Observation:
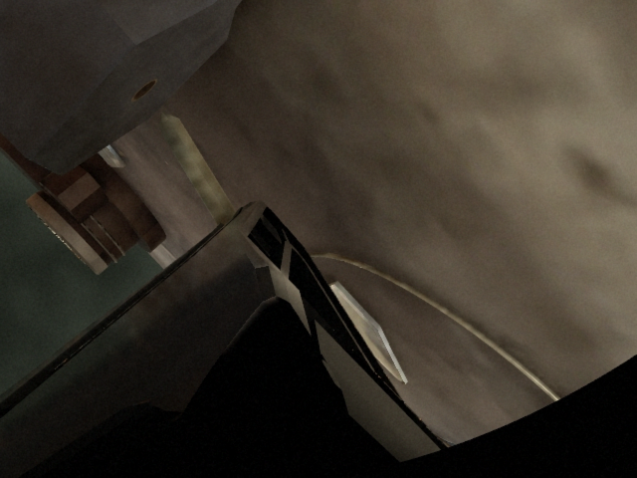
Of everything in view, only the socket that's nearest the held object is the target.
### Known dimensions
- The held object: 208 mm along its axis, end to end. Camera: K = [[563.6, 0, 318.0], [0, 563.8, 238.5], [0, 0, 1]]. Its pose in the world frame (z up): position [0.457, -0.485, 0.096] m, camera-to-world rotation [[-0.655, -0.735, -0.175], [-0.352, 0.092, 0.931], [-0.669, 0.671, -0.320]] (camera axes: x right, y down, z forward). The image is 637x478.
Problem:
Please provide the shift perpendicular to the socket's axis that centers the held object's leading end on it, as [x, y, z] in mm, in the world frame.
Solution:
[0.0, -5.8, 1.4]
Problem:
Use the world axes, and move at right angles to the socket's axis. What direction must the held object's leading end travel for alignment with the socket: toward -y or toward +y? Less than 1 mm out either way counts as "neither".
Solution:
-y
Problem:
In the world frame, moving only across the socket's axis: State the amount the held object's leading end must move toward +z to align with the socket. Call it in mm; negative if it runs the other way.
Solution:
+1
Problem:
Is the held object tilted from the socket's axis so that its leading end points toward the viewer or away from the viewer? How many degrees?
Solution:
Away, 18°
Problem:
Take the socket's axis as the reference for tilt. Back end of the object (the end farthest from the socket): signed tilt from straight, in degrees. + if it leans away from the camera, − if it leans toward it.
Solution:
-18°
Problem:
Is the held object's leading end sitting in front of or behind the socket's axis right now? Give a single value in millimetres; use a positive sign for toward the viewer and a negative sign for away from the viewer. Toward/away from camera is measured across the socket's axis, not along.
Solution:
-6
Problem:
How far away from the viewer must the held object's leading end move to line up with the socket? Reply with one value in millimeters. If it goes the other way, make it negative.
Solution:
-6
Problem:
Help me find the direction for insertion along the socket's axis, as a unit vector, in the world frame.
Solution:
[1.00, 0.00, 0.00]
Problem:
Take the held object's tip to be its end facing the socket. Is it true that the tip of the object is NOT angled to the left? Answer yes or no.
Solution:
yes
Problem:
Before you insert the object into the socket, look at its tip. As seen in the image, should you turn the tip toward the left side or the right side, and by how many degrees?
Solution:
The left side, 10 degrees
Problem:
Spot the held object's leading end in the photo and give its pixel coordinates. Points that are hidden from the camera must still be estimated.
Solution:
[161, 110]
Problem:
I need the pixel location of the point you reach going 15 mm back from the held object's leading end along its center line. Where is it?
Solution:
[203, 180]
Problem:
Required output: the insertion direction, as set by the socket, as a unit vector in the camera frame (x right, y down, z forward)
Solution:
[-0.65, -0.74, -0.17]
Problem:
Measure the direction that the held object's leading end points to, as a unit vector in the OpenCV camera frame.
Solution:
[-0.53, -0.84, 0.14]
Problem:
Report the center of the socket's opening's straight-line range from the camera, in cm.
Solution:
10.1 cm
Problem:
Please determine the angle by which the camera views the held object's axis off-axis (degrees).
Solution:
63°
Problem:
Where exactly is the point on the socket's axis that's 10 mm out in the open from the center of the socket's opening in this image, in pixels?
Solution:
[186, 136]
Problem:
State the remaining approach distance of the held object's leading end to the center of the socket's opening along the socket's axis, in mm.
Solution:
3 mm
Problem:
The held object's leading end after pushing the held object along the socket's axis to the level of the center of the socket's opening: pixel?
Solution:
[148, 96]
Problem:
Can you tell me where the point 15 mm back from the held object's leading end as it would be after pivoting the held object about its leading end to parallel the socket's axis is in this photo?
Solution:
[219, 174]
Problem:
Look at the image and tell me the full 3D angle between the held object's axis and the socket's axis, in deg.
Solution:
20°
